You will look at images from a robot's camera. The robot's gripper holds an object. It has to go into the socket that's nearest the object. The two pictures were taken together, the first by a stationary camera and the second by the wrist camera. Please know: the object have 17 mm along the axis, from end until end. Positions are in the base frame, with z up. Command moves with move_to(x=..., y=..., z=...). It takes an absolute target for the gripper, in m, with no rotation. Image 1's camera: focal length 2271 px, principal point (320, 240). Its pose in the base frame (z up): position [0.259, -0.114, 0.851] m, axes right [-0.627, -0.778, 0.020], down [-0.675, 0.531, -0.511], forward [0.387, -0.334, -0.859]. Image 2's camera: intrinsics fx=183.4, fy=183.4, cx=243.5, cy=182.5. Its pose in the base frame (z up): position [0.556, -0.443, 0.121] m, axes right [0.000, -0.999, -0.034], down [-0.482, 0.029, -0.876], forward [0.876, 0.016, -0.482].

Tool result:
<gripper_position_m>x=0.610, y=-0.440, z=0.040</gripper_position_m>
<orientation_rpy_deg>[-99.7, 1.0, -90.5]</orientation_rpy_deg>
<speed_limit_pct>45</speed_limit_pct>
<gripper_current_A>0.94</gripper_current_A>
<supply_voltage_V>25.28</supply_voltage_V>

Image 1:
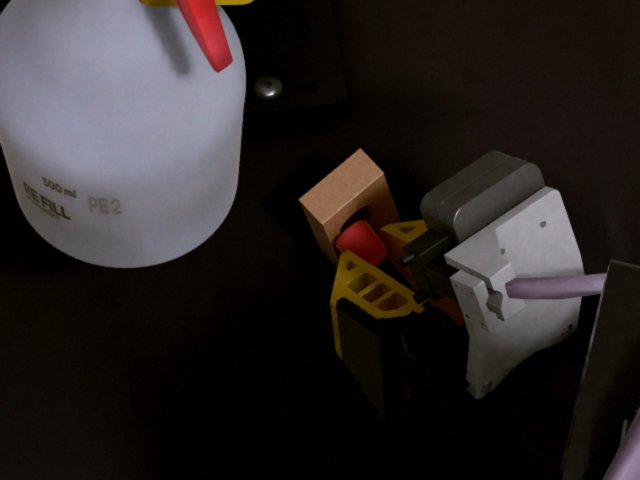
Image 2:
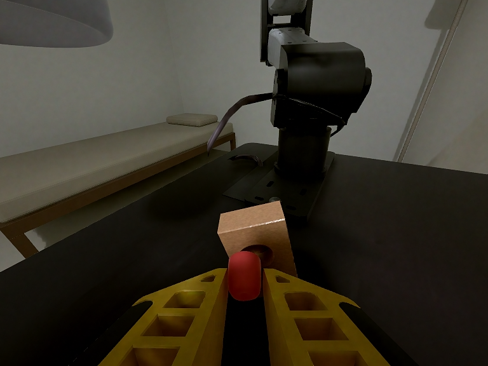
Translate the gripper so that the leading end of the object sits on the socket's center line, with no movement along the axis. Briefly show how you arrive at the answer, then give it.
Now at x=0.610, y=-0.440, z=0.040
Move by x=0.000, y=-0.006, z=-0.002
x: 0.610 + 0.000 = 0.610
y: -0.440 - 0.006 = -0.446
z: 0.040 - 0.002 = 0.038
Final answer: move_to(x=0.610, y=-0.446, z=0.038)

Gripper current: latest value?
0.94 A
